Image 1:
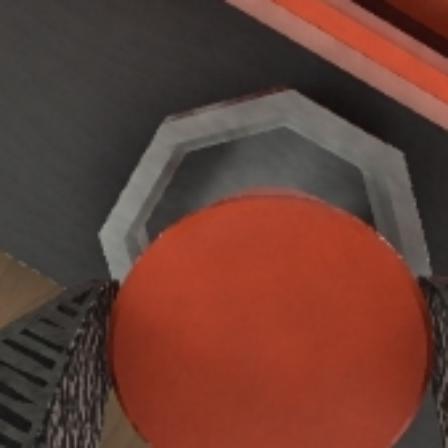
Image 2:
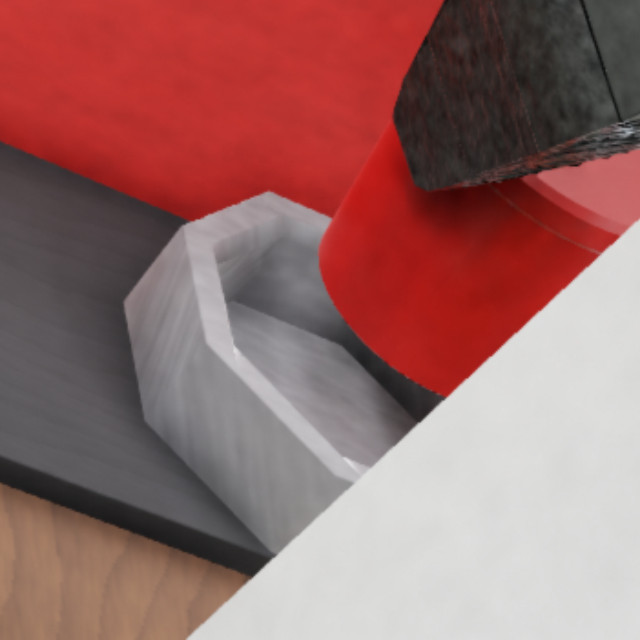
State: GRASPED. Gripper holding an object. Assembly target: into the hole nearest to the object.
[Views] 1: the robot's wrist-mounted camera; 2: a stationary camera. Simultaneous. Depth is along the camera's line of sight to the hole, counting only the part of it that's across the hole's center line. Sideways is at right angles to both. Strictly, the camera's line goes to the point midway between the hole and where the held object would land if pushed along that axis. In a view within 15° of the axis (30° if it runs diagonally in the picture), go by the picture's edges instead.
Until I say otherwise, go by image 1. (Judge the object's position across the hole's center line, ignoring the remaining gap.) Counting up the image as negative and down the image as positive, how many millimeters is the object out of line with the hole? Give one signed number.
+2.0 mm
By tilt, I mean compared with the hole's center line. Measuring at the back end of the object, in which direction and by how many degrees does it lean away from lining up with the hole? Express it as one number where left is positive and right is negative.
+3°
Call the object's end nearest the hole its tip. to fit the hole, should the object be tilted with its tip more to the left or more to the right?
left
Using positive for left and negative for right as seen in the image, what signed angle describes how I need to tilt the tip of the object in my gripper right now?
3°
